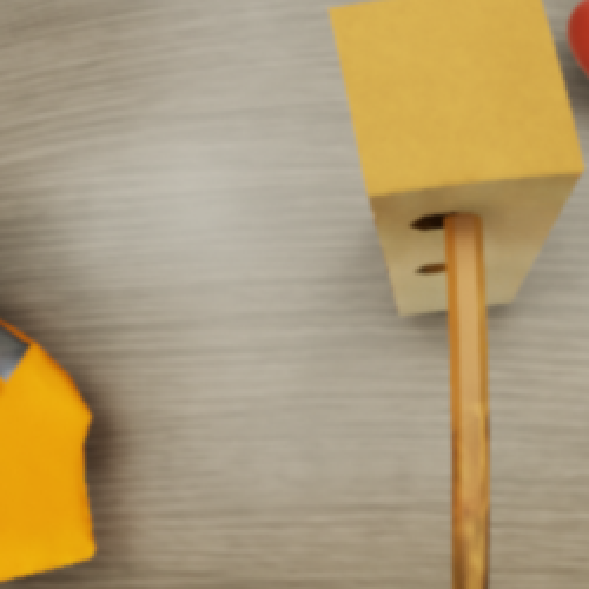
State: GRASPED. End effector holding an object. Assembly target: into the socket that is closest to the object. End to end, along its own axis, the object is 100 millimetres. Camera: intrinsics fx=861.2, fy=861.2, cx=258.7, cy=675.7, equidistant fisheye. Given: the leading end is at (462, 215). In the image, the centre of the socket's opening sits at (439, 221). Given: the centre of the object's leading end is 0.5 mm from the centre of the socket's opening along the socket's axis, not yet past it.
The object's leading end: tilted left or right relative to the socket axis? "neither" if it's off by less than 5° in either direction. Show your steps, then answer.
Leading end at (462, 215)
50 mm back along its center line: (471, 468)
If it were straight, that would be at (503, 467)
The difference has a component of 32.2 px left
At about 5.15 px/mm, that's 32.2 / 5.15 = 6.3 mm
Its rear end leans asin(6.3 / 50) = 7° that way, so its leading end points right
Final answer: right

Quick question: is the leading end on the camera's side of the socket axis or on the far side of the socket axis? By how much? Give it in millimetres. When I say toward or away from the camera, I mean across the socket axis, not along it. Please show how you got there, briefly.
Leading end at (462, 215), socket at (439, 221)
Gap along the axis ≈ 0.5 mm
Pushed straight in, it lands at (462, 213)
Its miss has a component of 5.3 px towards the camera
Scale that way ≈ 1.28 px/mm
Offset = 5.3 / 1.28 = 4.1 mm
Final answer: camera's side, 4.1 mm

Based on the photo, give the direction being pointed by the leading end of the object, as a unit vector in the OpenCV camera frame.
[-0.04, -0.96, -0.28]

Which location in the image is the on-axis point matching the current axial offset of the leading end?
(439, 223)

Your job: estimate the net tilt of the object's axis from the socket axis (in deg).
7°
